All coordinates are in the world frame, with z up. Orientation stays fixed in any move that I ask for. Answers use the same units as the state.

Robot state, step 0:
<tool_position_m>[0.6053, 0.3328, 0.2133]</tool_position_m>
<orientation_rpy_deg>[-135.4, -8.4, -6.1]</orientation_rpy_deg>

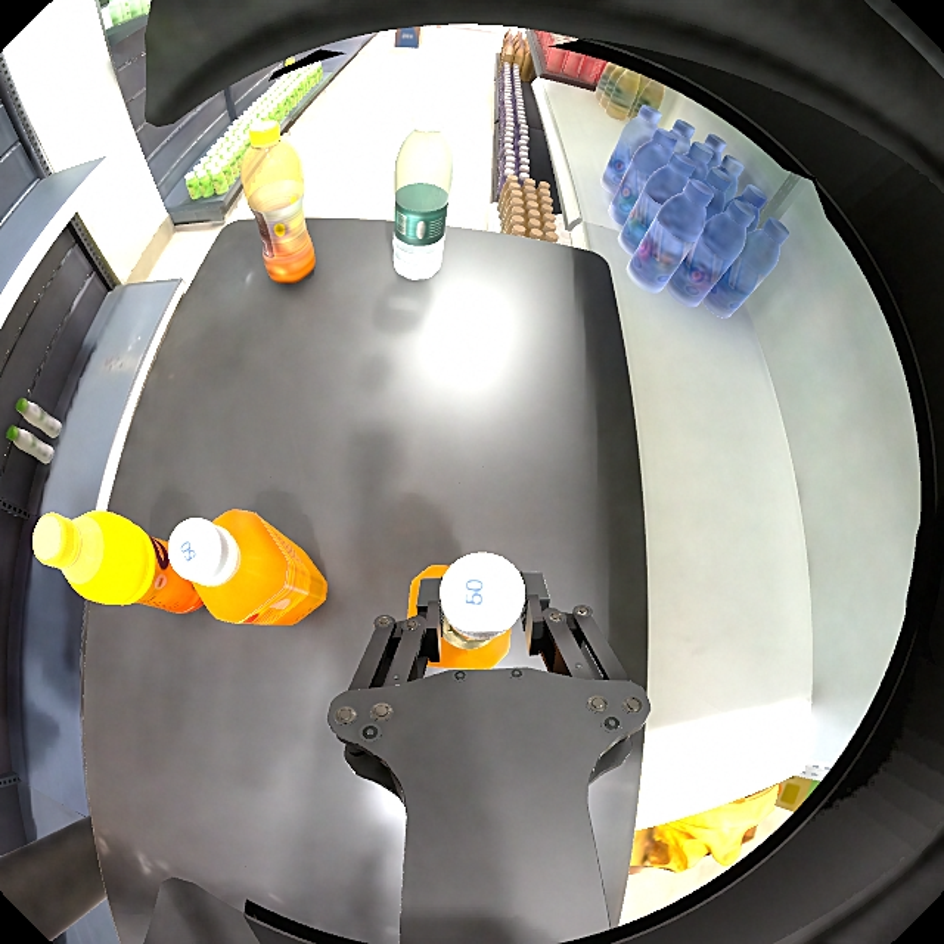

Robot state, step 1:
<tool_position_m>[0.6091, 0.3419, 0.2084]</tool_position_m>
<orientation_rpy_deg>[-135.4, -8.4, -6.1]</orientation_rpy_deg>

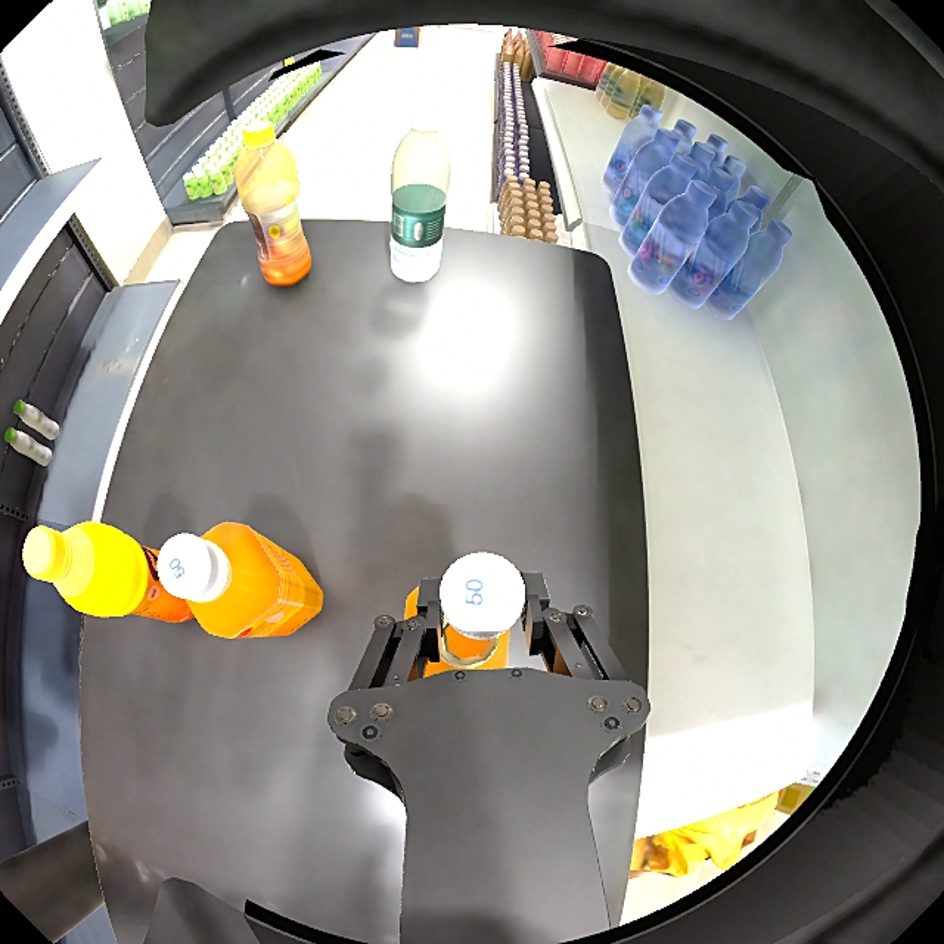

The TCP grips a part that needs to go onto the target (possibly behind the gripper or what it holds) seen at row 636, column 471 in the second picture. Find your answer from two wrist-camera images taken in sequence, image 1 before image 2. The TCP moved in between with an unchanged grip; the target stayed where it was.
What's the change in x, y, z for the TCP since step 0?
[0.0038, 0.0091, -0.0049]
